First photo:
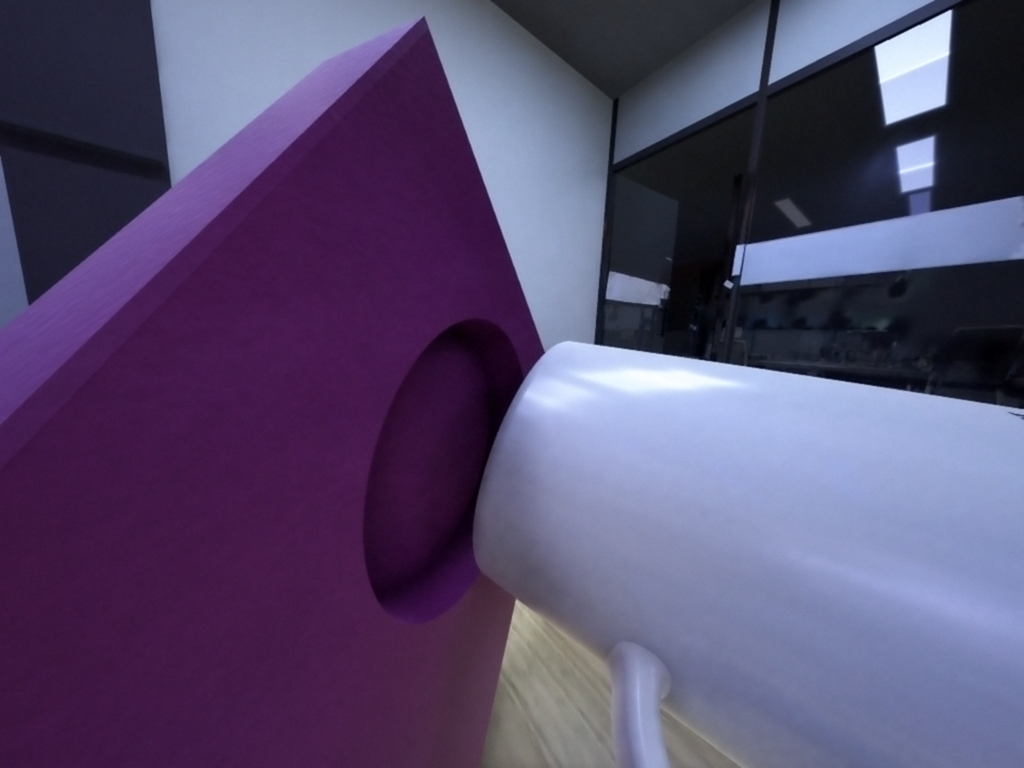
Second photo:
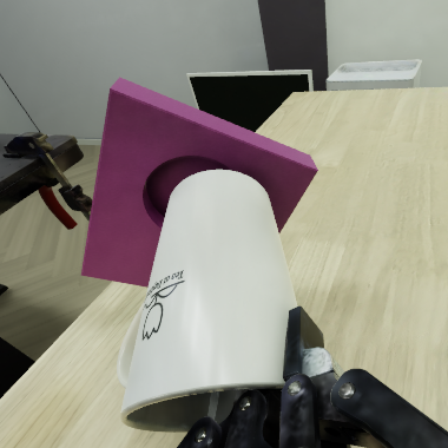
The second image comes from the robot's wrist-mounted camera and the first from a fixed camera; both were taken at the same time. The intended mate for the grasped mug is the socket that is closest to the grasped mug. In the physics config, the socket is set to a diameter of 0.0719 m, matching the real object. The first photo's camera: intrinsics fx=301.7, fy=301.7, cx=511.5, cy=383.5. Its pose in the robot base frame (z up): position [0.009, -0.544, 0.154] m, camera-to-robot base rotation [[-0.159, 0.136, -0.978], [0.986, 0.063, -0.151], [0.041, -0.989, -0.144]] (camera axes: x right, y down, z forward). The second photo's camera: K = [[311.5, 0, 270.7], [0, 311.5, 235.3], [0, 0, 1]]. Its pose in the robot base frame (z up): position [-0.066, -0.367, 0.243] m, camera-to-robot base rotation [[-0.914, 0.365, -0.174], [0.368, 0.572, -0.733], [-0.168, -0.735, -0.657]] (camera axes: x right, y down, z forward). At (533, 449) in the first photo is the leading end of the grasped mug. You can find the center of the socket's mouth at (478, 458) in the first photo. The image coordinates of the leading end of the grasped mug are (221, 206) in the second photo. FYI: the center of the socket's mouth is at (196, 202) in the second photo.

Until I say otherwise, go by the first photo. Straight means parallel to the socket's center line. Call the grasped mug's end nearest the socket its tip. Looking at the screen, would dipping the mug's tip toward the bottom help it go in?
Yes
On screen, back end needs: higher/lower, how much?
Higher, 11°
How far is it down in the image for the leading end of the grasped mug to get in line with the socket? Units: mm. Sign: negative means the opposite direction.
5
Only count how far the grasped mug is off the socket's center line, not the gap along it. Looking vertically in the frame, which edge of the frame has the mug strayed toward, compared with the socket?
The top edge
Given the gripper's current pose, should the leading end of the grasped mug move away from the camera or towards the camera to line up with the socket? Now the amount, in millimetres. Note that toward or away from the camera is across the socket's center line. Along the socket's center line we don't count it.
17 mm towards
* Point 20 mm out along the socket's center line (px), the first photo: (552, 473)
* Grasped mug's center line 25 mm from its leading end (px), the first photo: (616, 483)
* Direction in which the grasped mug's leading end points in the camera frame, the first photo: [-0.87, -0.28, 0.41]
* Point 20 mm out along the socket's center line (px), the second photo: (195, 219)
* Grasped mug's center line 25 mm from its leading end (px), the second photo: (221, 234)
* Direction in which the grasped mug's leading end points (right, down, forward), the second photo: [-0.10, -0.78, 0.62]
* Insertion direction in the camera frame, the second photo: [-0.14, -0.64, 0.75]
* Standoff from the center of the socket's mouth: 9 mm
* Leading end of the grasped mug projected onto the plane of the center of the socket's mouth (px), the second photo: (221, 198)
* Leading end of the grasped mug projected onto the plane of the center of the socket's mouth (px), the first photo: (505, 444)
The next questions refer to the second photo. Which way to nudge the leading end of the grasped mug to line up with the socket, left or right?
Left
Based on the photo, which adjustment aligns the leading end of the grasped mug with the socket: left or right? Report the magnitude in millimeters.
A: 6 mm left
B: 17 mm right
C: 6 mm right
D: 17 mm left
D
